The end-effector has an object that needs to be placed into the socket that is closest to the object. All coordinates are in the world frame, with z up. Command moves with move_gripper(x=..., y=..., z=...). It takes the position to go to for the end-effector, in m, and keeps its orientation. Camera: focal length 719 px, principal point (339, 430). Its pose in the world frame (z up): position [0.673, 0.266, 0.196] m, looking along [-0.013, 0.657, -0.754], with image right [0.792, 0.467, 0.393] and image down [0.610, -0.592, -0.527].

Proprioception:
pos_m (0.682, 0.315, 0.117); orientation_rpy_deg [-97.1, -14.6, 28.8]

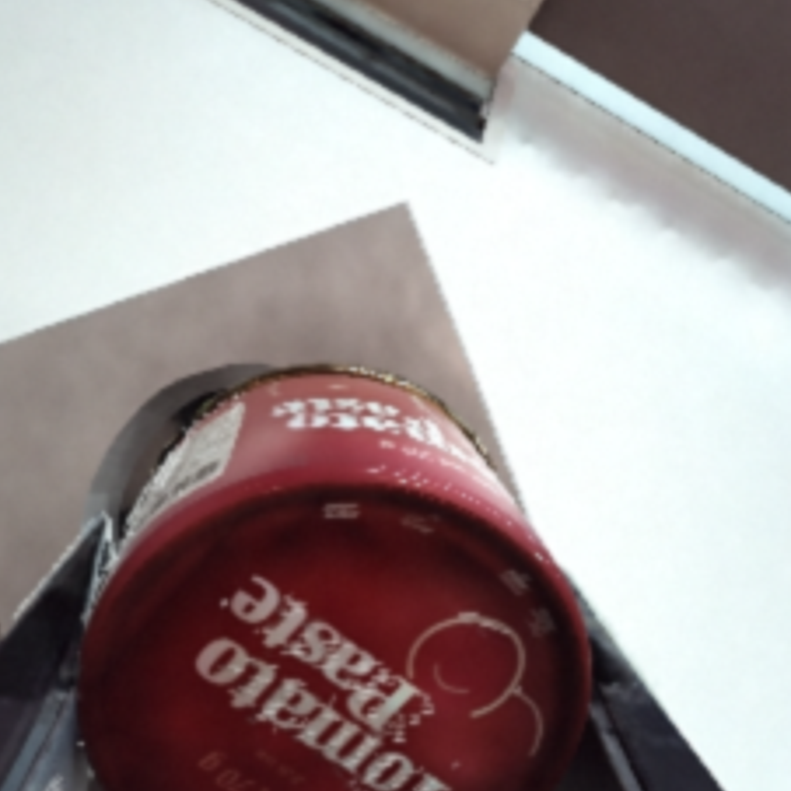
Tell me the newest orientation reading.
[-97.1, -14.6, 28.8]

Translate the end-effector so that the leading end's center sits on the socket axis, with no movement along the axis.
move_gripper(x=0.673, y=0.310, z=0.113)
